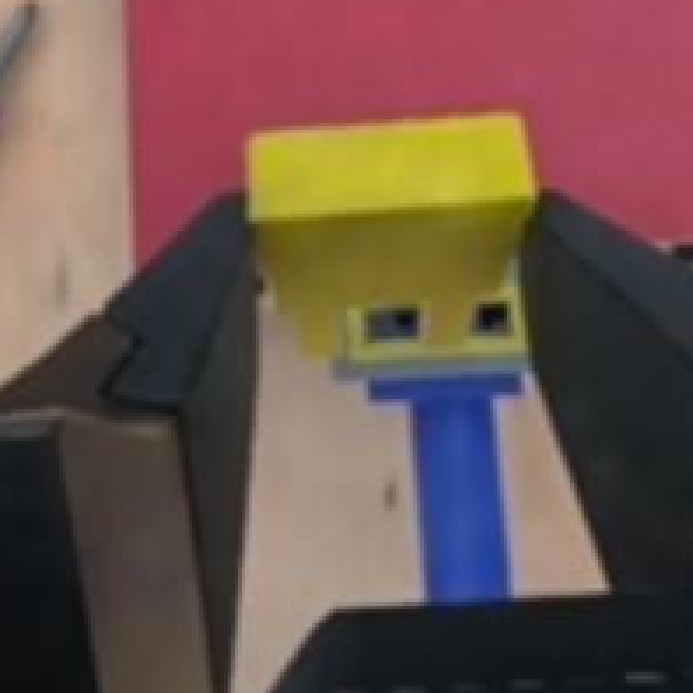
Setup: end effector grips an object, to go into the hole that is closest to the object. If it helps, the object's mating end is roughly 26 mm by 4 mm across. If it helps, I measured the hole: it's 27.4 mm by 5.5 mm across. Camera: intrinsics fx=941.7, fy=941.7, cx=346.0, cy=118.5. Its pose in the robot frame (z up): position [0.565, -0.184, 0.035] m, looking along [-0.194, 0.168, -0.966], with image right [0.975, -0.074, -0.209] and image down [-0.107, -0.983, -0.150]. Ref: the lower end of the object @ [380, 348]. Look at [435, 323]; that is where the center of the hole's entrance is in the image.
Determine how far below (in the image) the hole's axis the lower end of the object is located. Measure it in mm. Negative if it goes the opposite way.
2.4

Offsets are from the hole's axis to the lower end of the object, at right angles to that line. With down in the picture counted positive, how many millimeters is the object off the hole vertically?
2.4 mm

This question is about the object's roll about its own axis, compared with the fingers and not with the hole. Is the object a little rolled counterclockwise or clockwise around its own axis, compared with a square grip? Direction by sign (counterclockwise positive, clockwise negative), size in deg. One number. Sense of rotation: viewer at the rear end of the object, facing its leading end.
2

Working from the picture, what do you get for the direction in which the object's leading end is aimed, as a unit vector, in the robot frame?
[-0.20, -0.38, -0.90]

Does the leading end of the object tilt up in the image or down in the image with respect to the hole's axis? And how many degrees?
23° down

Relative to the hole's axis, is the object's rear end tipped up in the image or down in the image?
Up

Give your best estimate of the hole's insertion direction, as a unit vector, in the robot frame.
[0.00, 0.00, -1.00]

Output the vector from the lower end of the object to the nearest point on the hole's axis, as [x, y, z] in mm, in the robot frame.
[5.7, 1.9, 0.0]

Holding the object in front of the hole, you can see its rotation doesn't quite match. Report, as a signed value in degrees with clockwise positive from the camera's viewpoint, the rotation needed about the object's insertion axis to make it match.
+3 degrees

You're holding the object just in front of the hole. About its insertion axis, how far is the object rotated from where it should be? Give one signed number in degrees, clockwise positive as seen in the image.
-3°

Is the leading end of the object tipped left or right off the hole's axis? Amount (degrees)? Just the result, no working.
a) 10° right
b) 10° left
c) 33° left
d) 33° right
b

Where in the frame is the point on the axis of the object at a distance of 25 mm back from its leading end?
[383, 290]

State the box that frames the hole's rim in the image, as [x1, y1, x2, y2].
[361, 300, 514, 345]

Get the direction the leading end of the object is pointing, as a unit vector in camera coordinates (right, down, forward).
[0.02, 0.53, 0.85]

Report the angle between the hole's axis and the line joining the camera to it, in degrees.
8

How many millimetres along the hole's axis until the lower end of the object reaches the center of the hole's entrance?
Unclear when looking along the axis: probably 25 to 44 mm. A look from the side would settle it.

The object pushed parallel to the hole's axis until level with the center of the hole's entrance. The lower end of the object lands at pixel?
[406, 335]
